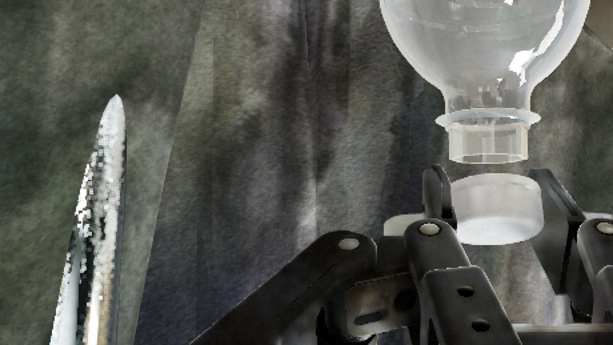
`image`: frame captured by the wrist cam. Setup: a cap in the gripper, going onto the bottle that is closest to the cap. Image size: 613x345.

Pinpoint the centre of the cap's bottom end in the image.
(490, 192)

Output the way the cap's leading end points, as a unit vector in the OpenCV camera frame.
[-0.01, -0.89, 0.45]

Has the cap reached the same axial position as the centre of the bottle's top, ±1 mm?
No

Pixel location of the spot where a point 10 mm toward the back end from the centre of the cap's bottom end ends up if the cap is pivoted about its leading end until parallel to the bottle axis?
(491, 226)

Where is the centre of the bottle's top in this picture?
(488, 159)

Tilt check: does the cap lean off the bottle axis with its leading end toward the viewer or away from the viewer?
Away

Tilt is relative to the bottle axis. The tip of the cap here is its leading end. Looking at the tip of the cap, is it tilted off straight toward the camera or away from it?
Away

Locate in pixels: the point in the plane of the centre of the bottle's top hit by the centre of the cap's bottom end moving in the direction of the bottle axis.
(489, 158)

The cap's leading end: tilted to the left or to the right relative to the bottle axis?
Left

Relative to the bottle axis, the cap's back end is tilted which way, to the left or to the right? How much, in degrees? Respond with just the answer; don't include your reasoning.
Right, 2.9°

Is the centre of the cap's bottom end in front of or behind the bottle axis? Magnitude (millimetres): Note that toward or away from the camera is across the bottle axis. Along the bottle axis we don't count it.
Unclear from this view: probably between 9.0 mm in front and 3.0 mm behind. A closer look or another angle would help.

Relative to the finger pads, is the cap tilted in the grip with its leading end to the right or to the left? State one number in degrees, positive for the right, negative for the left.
0.5

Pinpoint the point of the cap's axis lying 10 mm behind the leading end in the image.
(493, 225)

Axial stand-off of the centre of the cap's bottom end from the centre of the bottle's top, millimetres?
10.1 mm
